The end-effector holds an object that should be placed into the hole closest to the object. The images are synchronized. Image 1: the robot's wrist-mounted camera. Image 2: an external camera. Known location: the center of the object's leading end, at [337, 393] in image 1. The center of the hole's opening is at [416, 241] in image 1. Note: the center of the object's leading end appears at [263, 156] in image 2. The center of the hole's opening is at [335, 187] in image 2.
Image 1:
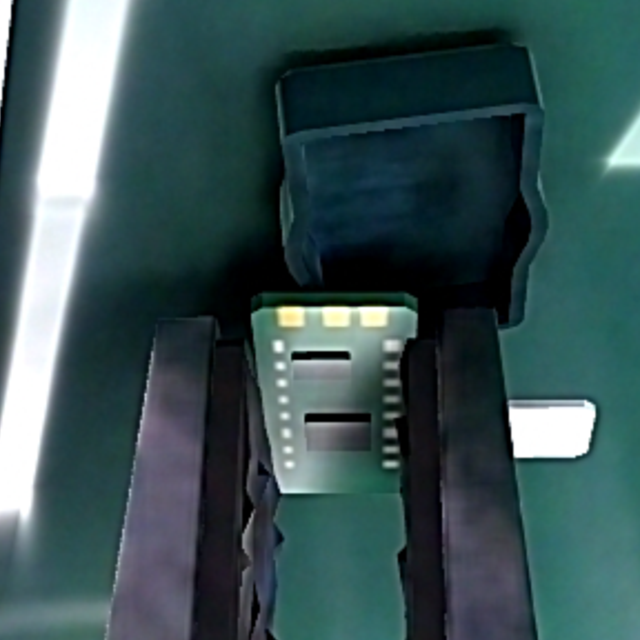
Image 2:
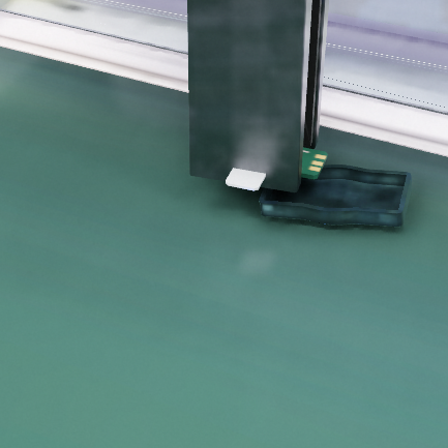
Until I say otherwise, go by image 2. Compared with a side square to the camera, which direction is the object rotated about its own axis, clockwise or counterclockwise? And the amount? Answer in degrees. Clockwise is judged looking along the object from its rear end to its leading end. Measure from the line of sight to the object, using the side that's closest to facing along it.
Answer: 15° clockwise
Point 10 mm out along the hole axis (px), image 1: [440, 391]
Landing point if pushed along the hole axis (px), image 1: [333, 361]
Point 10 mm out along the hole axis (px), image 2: [332, 152]
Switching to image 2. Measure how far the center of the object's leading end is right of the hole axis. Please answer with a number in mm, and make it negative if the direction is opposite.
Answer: -15.9
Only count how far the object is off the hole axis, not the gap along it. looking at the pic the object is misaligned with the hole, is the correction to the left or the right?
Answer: to the right
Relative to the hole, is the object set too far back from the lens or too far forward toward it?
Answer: Too far back from the lens, 11.3 mm.
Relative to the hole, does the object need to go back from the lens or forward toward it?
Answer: Forward toward the lens, 11.3 mm.
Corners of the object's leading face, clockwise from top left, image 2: [212, 134], [328, 156], [316, 180], [197, 156]
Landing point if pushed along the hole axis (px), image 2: [264, 164]
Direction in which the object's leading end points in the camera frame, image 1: [0.00, -0.73, 0.69]
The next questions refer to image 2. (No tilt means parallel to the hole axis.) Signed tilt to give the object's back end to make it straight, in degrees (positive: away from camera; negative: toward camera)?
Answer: -5°
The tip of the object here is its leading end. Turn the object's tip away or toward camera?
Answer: away
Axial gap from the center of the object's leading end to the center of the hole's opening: 2.4 mm
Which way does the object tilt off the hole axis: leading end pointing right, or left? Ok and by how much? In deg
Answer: 9° left
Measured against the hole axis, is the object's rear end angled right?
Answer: Yes
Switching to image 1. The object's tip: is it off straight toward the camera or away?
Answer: Away, by 7°.
